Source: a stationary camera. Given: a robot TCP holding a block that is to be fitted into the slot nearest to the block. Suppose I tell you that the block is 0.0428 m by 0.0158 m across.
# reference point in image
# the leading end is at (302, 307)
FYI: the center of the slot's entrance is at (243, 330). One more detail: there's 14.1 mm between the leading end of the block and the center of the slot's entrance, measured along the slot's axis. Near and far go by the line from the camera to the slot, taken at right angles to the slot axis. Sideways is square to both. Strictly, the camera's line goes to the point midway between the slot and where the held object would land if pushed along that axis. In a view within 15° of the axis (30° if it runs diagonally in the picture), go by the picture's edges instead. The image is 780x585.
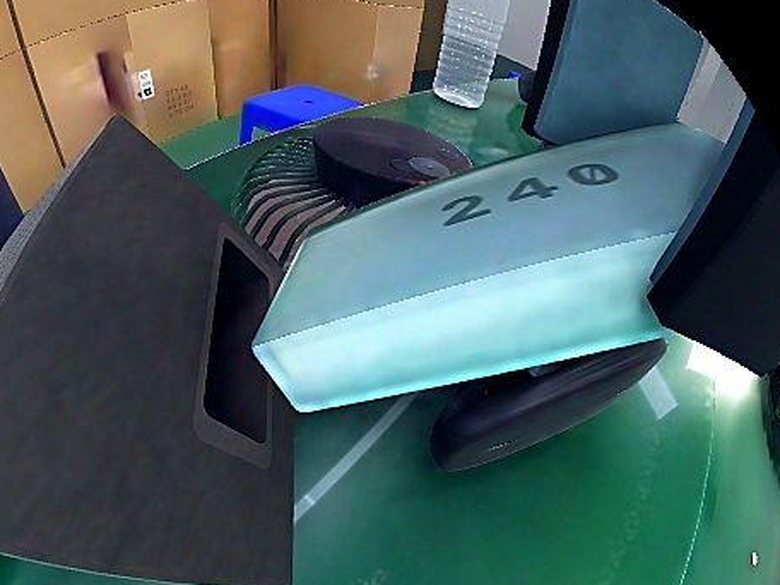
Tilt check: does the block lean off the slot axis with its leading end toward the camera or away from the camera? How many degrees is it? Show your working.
If it were straight, the block would be seen about 68° from end-on
It's seen about 64° from end-on
Its tail end leans 68 - 64 = 4° toward the camera, so its leading end points away from the camera
Answer: Away, 4°
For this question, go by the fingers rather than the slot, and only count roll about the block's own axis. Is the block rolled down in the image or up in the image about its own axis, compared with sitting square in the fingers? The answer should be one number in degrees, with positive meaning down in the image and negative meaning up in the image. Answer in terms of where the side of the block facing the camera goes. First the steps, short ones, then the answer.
Across its leading end, its midline runs from (281, 274) to (321, 337)
Square in the fingers, that would run from (279, 279) to (322, 332)
So it's rolled about 11° up in the image
Answer: -11
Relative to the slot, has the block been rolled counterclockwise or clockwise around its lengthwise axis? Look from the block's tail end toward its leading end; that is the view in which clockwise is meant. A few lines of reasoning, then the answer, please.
Across its leading end, its midline runs from (281, 274) to (321, 337)
Matched to the slot, that would run from (279, 283) to (323, 327)
So it's rolled about 19° clockwise
Answer: Clockwise
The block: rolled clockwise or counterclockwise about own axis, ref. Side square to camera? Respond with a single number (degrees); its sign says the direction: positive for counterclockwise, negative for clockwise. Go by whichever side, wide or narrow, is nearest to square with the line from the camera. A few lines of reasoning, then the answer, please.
Across its leading end, its midline runs from (281, 274) to (321, 337)
Square to the camera, that would run from (288, 268) to (316, 345)
So it's rolled about 27° counterclockwise
Answer: 27
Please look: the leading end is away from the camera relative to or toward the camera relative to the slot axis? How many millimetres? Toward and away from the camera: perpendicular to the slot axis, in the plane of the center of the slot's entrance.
Away, 0.1 mm
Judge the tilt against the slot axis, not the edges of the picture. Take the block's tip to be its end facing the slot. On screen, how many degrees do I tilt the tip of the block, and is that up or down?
3°, down
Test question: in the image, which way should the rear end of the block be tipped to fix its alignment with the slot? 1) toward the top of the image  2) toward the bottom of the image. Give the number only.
1
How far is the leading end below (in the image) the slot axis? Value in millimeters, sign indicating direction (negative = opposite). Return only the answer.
0.3
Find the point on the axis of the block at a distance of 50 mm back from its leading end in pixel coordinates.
(567, 227)
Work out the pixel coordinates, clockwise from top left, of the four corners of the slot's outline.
(224, 234), (269, 279), (266, 446), (202, 413)
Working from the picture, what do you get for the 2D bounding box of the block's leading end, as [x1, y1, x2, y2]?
[243, 228, 337, 418]
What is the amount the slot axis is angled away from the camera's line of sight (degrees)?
59°
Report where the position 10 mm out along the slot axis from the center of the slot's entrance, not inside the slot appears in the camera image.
(283, 313)
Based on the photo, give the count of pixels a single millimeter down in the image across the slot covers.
4.8
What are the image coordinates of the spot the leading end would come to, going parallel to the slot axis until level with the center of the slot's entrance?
(244, 331)
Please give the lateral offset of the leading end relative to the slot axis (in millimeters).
0.3 mm
